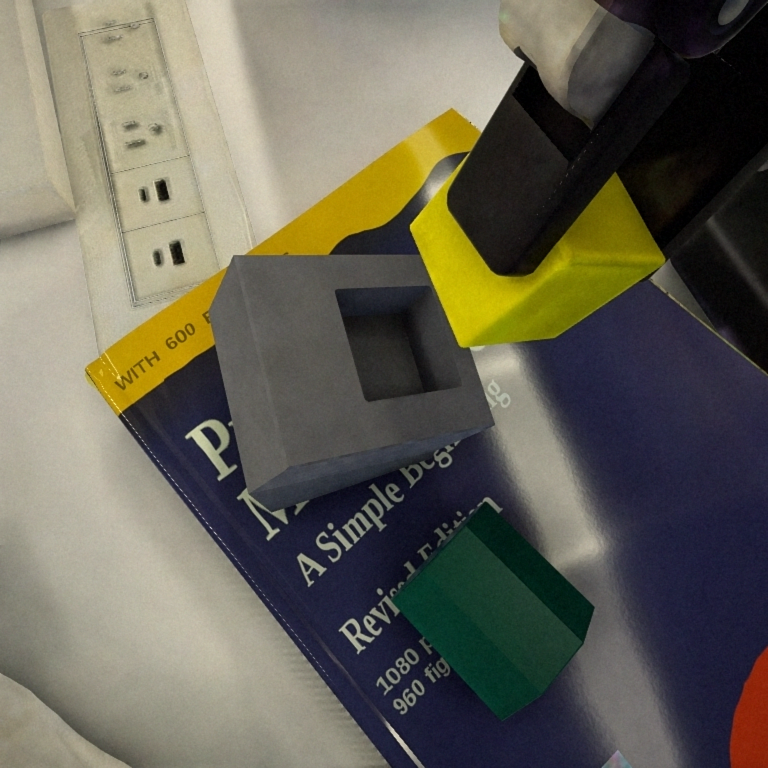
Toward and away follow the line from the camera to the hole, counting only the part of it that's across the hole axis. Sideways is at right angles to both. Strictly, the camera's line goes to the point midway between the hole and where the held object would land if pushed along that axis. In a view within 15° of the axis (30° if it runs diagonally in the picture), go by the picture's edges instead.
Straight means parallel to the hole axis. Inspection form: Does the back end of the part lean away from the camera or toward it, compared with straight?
The back end leans 5.6° away from the camera.

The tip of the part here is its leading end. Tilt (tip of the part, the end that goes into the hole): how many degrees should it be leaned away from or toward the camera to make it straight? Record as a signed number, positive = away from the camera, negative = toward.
5.6°

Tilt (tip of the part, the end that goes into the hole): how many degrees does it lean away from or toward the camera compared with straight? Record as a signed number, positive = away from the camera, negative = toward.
-5.6°

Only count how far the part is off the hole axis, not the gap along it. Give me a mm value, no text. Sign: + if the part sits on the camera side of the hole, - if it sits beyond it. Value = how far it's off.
-2

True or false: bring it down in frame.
False

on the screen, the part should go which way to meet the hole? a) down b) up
b

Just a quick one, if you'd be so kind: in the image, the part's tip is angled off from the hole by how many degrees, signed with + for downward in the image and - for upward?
+3.2°

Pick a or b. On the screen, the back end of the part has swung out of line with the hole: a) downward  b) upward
b
